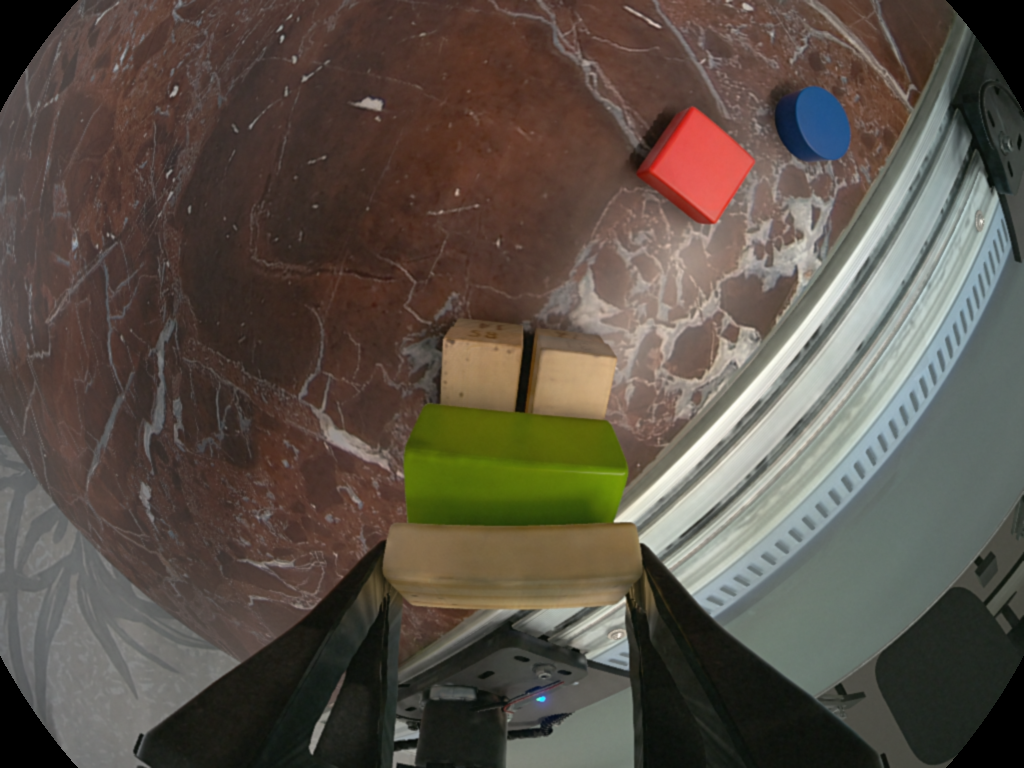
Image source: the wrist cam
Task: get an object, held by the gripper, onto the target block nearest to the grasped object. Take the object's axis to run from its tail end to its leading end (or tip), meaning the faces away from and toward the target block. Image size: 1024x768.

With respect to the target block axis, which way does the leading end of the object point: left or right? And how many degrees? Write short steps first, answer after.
Leading end at (513, 546)
10 mm back along its center line: (513, 581)
If it were straight, that would be at (512, 574)
The difference has a component of 1.0 px right
At about 4.0 px/mm, that's 1.0 / 4.0 = 0.2 mm
Its tail end leans asin(0.2 / 10) = 1° that way, so its leading end points left
=> 1° left
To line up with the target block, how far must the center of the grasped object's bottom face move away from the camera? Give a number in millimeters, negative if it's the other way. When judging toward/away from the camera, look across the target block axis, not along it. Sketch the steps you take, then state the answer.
Leading end at (513, 546), target block at (512, 506)
Gap along the axis ≈ 9.0 mm
Pushed straight on, it lands at (514, 524)
Its miss has a component of 17.3 px away from the camera
Scale that way ≈ 2.63 px/mm
Offset = 17.3 / 2.63 = 6.6 mm
=> -6.6
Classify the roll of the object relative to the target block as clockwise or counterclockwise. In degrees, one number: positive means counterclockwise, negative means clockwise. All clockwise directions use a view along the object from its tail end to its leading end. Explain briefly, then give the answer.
Across its leading end, its midline runs from (403, 542) to (624, 542)
Matched to the target block, that would run from (401, 538) to (621, 546)
So it's rolled about 6° counterclockwise
=> +6
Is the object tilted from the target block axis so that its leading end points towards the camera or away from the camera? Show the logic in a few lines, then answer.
If it were straight, the object would be seen about 46° from end-on
It's seen about 68° from end-on
Its tail end leans 68 - 46 = 22° away from the camera, so its leading end points towards the camera
=> Towards
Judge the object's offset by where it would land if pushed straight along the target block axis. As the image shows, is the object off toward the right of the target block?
Yes
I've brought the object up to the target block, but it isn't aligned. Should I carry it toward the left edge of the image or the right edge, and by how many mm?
The left edge, 0.7 mm
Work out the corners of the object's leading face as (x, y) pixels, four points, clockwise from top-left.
(389, 519), (636, 519), (613, 560), (415, 561)
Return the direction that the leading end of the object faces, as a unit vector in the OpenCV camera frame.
[0.01, -0.70, 0.71]
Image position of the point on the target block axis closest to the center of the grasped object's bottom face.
(511, 529)
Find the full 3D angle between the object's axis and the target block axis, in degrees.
22
